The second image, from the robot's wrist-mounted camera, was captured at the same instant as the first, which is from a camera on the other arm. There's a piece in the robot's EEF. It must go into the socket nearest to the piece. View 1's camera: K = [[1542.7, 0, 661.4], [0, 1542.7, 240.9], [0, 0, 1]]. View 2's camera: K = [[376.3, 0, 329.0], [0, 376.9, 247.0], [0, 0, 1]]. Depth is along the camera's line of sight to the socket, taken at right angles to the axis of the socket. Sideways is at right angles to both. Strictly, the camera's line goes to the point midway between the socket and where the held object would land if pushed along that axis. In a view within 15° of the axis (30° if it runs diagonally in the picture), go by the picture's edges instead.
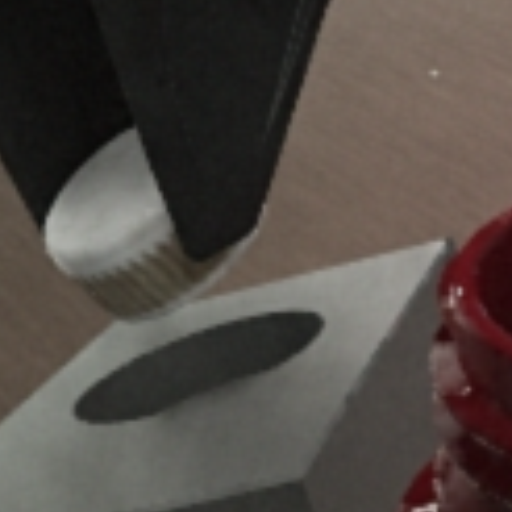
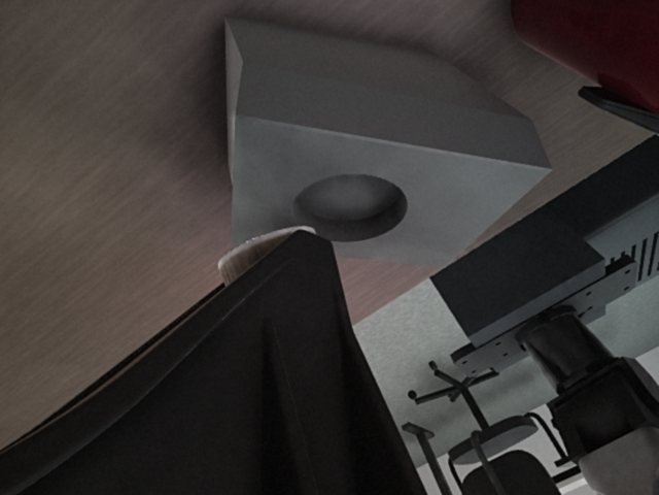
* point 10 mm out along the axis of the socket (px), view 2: (350, 239)
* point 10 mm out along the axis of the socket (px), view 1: (175, 298)
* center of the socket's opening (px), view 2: (349, 212)
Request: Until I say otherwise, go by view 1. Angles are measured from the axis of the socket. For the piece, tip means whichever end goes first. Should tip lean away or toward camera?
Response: toward
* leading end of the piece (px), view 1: (185, 246)
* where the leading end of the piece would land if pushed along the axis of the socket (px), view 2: (269, 216)
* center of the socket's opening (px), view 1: (200, 363)
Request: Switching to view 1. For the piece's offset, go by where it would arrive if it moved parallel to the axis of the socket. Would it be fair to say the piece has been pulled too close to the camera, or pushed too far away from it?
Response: pushed
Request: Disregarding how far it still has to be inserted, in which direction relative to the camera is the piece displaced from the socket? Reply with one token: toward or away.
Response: away
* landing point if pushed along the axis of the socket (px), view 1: (211, 315)
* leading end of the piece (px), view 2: (267, 248)
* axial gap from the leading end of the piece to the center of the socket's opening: 12 mm
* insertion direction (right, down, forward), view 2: [-0.02, -0.87, 0.50]
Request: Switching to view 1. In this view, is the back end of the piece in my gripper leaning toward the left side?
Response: Yes
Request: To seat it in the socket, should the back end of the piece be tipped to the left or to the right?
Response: right
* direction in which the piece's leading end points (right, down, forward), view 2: [-0.38, -0.90, 0.20]
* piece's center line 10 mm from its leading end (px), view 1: (143, 203)
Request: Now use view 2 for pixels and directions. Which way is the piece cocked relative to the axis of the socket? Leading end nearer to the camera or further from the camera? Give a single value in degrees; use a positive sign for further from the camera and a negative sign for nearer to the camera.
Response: -17
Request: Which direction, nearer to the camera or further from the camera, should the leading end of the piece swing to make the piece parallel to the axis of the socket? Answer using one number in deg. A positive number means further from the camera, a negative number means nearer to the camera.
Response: 17
